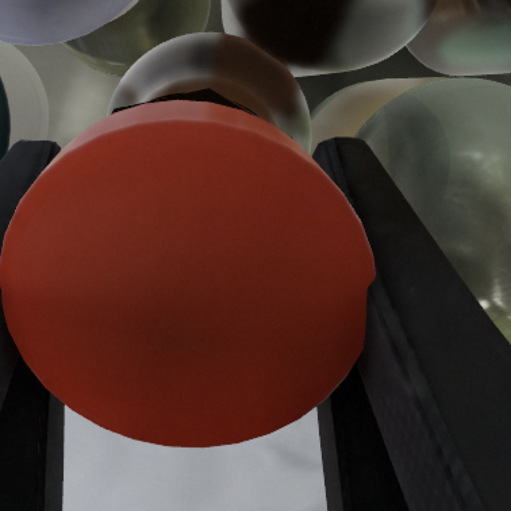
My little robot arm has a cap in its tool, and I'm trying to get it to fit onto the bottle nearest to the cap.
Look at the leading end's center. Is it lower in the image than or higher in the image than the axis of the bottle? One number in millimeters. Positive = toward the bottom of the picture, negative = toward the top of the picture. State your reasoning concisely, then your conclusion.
Leading end at (187, 247), bottle at (189, 212)
Gap along the axis ≈ 2.0 mm
Pushed straight on, it lands at (188, 242)
Its miss has a component of 30.3 px toward the bottom of the picture
Scale that way ≈ 9.55 px/mm
Offset = 30.3 / 9.55 = 3.2 mm
Final answer: +3.2
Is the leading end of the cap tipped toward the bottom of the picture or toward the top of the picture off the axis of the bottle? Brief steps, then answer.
Leading end at (187, 247)
10 mm back along its center line: (189, 288)
If it were straight, that would be at (181, 275)
The difference has a component of 13.1 px toward the bottom of the picture
At about 11.16 px/mm, that's 13.1 / 11.16 = 1.2 mm
Its rear end leans asin(1.2 / 10) = 7° that way, so its leading end points toward the top of the picture
Final answer: up
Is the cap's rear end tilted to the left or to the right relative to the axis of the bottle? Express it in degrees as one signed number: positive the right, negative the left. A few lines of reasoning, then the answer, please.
Leading end at (187, 247)
10 mm back along its center line: (189, 288)
If it were straight, that would be at (181, 275)
The difference has a component of 7.8 px to the right
At about 12.2 px/mm, that's 7.8 / 12.2 = 0.6 mm
Its rear end leans asin(0.6 / 10) = 3° that way, so its leading end points to the left
Final answer: +3
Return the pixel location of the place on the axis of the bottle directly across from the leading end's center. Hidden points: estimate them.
(188, 215)
